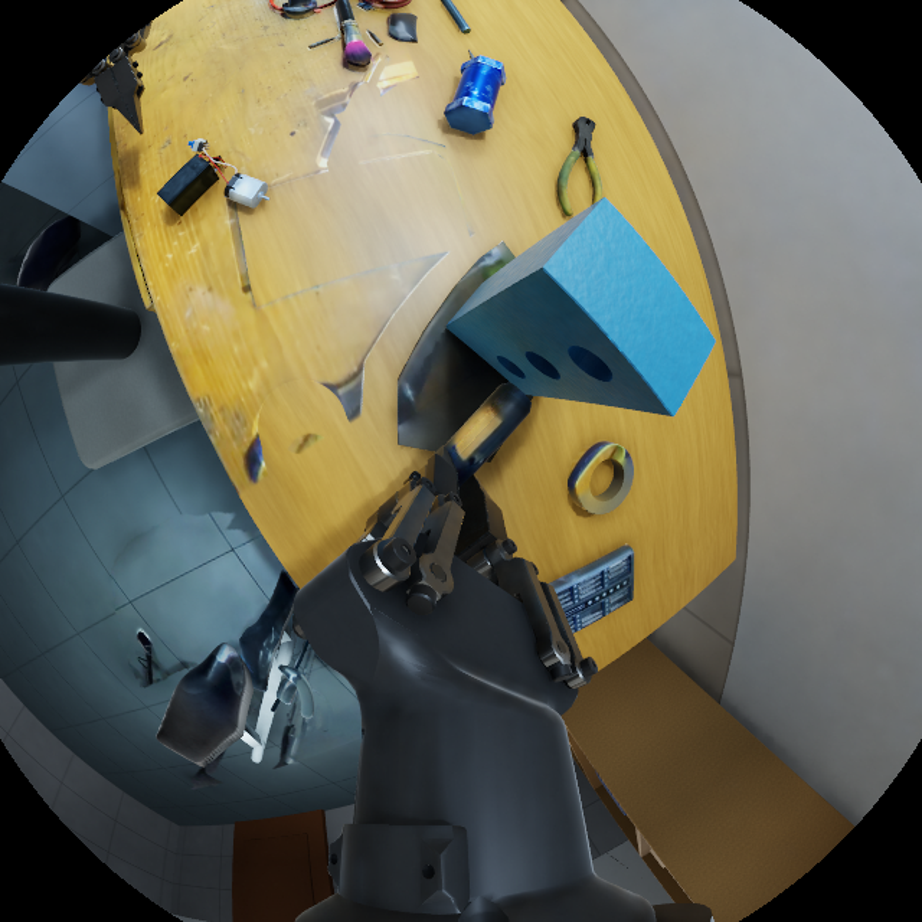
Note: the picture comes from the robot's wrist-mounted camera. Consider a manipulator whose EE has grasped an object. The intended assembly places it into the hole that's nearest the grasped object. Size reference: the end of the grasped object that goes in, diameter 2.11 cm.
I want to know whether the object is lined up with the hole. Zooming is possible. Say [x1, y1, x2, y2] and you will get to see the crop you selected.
[430, 310, 620, 500]
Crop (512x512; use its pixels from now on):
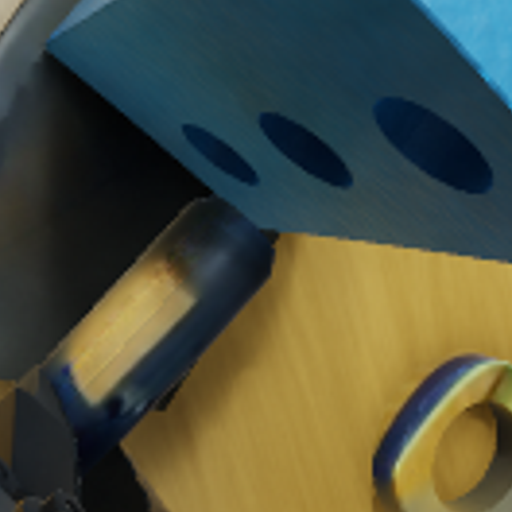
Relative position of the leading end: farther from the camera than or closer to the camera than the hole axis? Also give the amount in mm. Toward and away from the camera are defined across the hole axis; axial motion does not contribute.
Can't tell exactly from this view: probably between 7.0 mm closer and 4.0 mm farther. A closer look or another angle would help.
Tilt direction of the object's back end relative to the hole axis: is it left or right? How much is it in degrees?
left, 5.3 degrees
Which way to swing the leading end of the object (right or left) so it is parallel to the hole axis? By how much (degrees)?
left, 5.3 degrees
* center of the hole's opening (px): (305, 150)
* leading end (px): (244, 224)
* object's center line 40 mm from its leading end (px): (101, 380)
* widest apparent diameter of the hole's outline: 116 px
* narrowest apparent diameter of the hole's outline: 35 px
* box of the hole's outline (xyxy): [257, 112, 352, 188]
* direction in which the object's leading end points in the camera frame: [0.68, -0.73, -0.07]
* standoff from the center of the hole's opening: 19.5 mm
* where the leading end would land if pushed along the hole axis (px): (303, 146)
